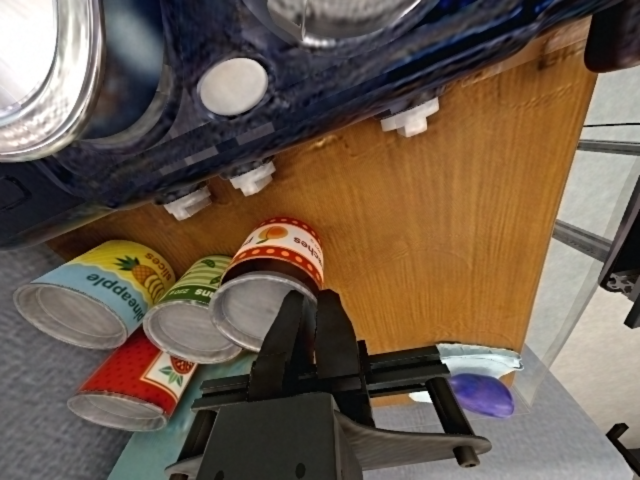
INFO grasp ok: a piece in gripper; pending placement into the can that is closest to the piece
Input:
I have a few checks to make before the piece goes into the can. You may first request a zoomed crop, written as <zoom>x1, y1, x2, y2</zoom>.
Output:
<zoom>160, 200, 360, 400</zoom>
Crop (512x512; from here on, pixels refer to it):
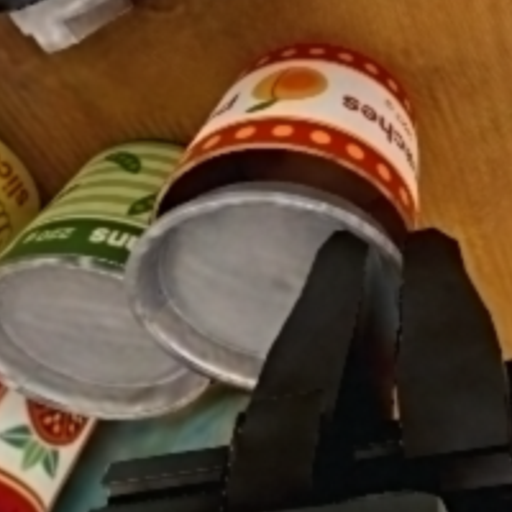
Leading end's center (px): (283, 278)
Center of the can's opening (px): (285, 251)
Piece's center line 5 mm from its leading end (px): (278, 295)
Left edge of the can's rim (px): (155, 219)
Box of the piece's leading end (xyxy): [156, 179, 407, 355]
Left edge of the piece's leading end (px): (156, 248)
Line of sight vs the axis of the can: 48°
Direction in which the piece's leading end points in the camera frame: [0.01, -0.49, 0.87]
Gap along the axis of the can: 5 mm
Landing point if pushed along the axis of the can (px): (288, 263)
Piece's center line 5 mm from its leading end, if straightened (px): (278, 295)
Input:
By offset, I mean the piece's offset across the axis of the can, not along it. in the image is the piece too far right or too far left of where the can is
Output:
too far right
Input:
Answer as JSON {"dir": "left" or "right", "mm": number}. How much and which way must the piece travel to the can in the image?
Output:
{"dir": "left", "mm": 1}
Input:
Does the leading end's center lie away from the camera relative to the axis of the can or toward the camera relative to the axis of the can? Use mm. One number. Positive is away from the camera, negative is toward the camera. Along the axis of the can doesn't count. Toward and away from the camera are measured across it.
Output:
4
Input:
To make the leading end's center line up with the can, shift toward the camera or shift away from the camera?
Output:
Toward
